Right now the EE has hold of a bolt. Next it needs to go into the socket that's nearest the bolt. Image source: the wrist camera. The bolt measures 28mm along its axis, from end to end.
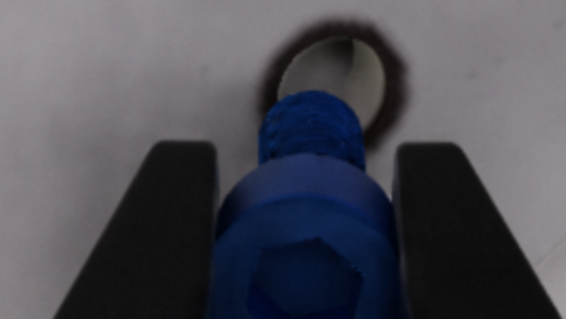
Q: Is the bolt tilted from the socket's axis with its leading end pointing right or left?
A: Right
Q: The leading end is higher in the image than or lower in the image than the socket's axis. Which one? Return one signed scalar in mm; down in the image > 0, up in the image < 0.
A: 0.4
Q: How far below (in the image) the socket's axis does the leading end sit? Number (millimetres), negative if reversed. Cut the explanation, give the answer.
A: 0.4
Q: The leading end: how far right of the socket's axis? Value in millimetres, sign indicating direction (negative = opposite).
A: -3.9
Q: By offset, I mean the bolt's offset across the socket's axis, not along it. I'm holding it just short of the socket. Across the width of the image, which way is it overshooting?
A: To the left.
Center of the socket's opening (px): (333, 96)
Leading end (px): (311, 138)
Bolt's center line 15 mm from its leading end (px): (309, 213)
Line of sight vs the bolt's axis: 19°
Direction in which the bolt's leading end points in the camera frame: [0.02, -0.23, 0.97]
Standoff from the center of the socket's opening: 7.7 mm
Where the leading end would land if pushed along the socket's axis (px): (285, 105)
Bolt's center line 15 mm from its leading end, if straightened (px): (367, 213)
